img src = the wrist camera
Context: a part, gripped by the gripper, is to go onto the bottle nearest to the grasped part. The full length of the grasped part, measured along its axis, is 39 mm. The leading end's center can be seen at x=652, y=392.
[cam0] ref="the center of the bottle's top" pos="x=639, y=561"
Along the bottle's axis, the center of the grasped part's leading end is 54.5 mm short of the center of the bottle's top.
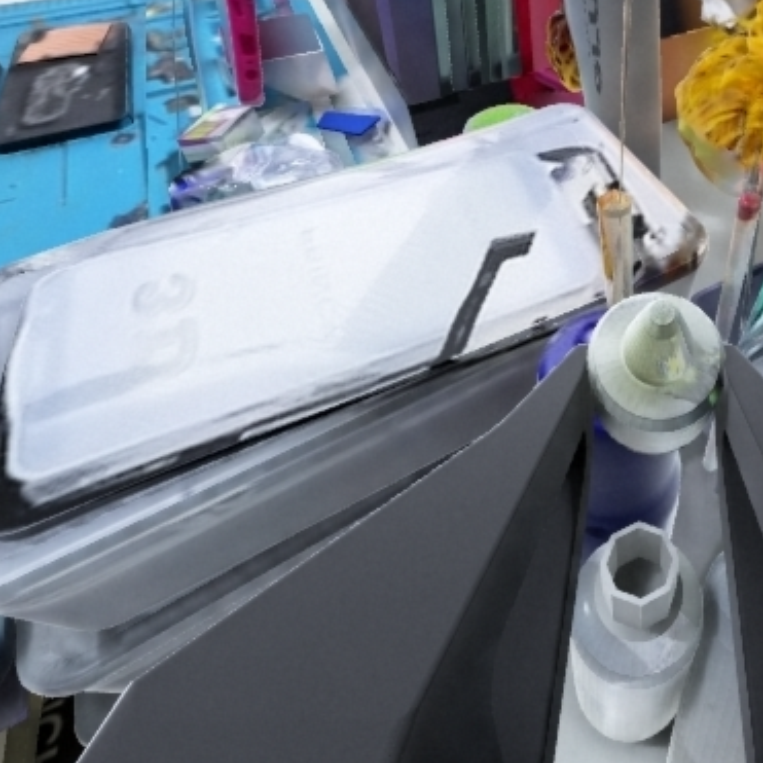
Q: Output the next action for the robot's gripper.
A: Tilt the part's upper end 16.4° further from the camera, pivoting on its leading end. Move the part 2.1 mm to the left and 10.3 mm nearer to the camera. Then push it straight on.
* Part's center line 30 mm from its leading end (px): x=655, y=333
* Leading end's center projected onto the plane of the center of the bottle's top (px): x=649, y=516
